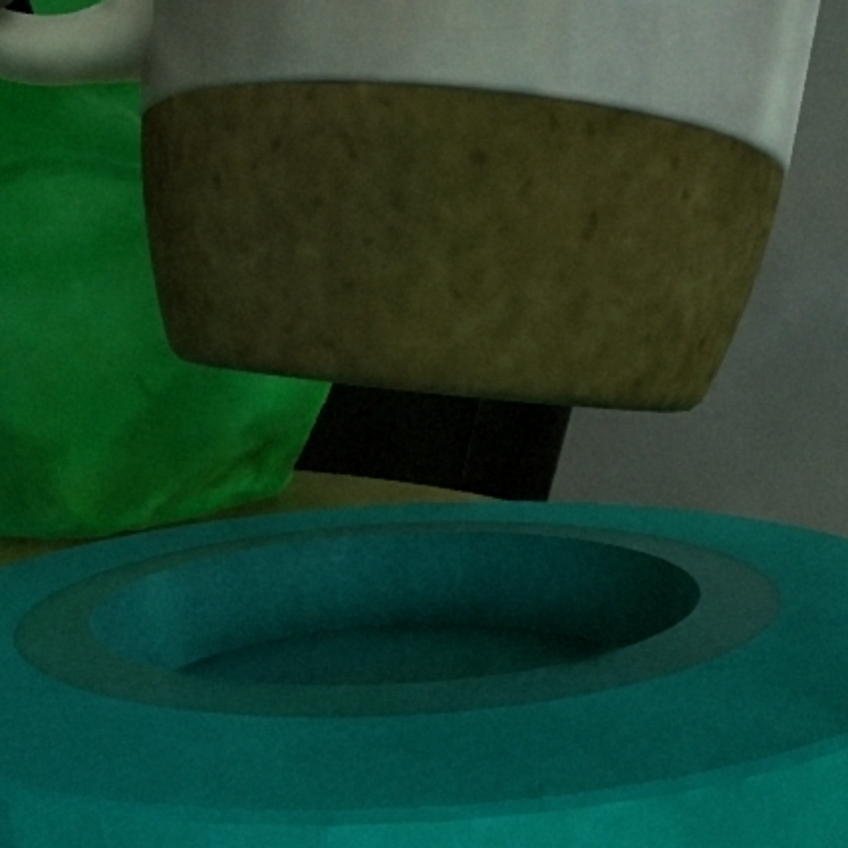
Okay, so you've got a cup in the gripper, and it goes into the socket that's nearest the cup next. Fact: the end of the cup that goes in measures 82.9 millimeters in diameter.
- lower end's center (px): [431, 386]
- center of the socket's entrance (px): [390, 589]
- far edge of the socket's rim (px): [393, 533]
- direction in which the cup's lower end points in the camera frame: [-0.10, 0.97, 0.24]
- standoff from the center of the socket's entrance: 27.4 mm
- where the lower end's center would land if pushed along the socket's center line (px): [438, 570]

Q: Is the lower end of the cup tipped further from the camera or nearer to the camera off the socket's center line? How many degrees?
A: nearer, 2°

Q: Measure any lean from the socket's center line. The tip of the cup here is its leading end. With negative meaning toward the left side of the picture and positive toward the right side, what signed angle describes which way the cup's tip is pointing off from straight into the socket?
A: -9°

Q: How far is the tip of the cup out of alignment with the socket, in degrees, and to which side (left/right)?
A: 9 degrees, left

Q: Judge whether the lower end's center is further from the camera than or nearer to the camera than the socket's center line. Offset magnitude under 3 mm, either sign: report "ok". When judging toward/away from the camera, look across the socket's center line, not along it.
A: further

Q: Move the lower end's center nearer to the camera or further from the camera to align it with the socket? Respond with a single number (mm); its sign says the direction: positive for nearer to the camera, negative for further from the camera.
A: 10.4
